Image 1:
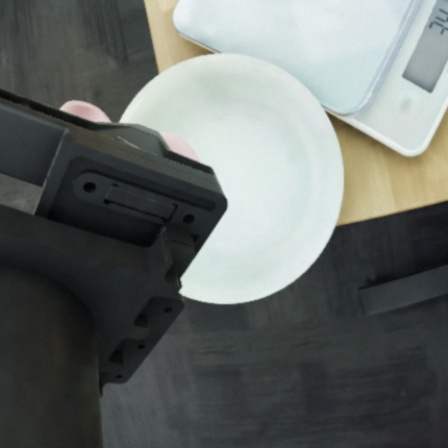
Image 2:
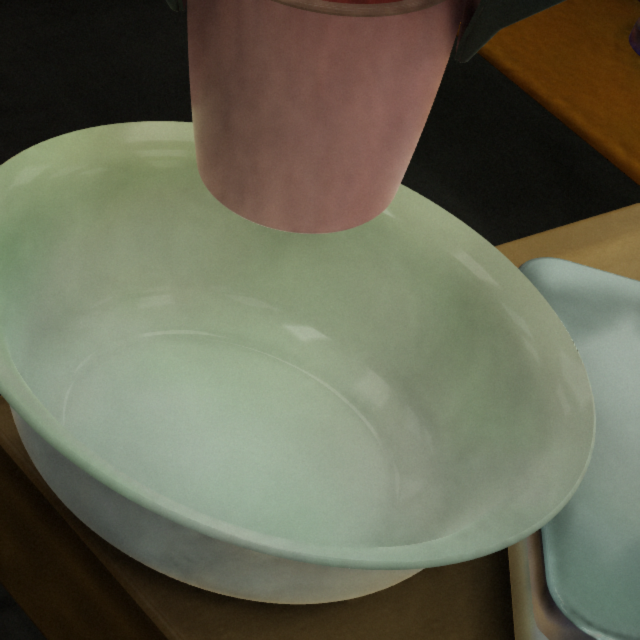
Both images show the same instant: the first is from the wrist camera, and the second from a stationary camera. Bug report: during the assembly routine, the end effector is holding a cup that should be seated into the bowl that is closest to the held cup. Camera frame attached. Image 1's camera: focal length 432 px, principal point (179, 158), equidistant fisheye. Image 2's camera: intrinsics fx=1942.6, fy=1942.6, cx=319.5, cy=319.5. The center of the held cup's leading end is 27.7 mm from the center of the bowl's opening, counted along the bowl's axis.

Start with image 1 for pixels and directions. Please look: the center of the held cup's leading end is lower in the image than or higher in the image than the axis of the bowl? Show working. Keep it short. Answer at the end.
Leading end at (165, 173), bowl at (213, 179)
Gap along the axis ≈ 27.7 mm
Pushed straight in, it lands at (185, 172)
Its miss has a component of 7.5 px toward the top of the picture
Scale that way ≈ 1.6 px/mm
Offset = 7.5 / 1.6 = 4.7 mm
Answer: higher

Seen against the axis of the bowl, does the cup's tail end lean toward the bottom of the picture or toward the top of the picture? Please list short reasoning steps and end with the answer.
Leading end at (165, 173)
10 mm back along its center line: (157, 176)
If it were straight, that would be at (157, 173)
The difference has a component of 3.5 px toward the bottom of the picture
At about 1.81 px/mm, that's 3.5 / 1.81 = 1.9 mm
Its tail end leans asin(1.9 / 10) = 11° that way, so its leading end points toward the top of the picture
Answer: down

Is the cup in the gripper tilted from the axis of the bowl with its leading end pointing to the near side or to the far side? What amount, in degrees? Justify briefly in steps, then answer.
Leading end at (165, 173)
10 mm back along its center line: (157, 176)
If it were straight, that would be at (157, 173)
The difference has a component of 0.5 px to the far side
At about 1.6 px/mm, that's 0.5 / 1.6 = 0.3 mm
Its tail end leans asin(0.3 / 10) = 2° that way, so its leading end points to the near side
Answer: 2° to the near side

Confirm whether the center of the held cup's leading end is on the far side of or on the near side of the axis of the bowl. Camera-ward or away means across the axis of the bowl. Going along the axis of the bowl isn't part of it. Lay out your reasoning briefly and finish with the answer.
Image 1: leading end at (165, 173), bowl at (213, 179)
Image 2: leading end at (297, 173), bowl at (284, 316)
Let g be the gap along the axis, d the offset away from image 1's camera, and s the offset downward in image 1
s ≈ -4.7 mm
In image 1 it looks 27.2 mm out along the axis: 0.34 g + 0.94 d + 0.02 s = 27.2
In image 2 it looks 32.5 mm out along the axis: 0.81 g + 0.42 d - 0.4 s = 32.5
Solving: g = 28.0 mm, d = 18.9 mm
Answer: far side
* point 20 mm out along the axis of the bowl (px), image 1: (201, 180)
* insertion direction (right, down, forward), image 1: [0.41, 0.02, 0.91]
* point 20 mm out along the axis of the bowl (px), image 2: (310, 251)
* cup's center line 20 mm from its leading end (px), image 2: (308, 103)
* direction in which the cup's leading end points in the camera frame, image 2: [-0.13, 0.74, 0.66]
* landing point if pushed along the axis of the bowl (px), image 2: (262, 264)
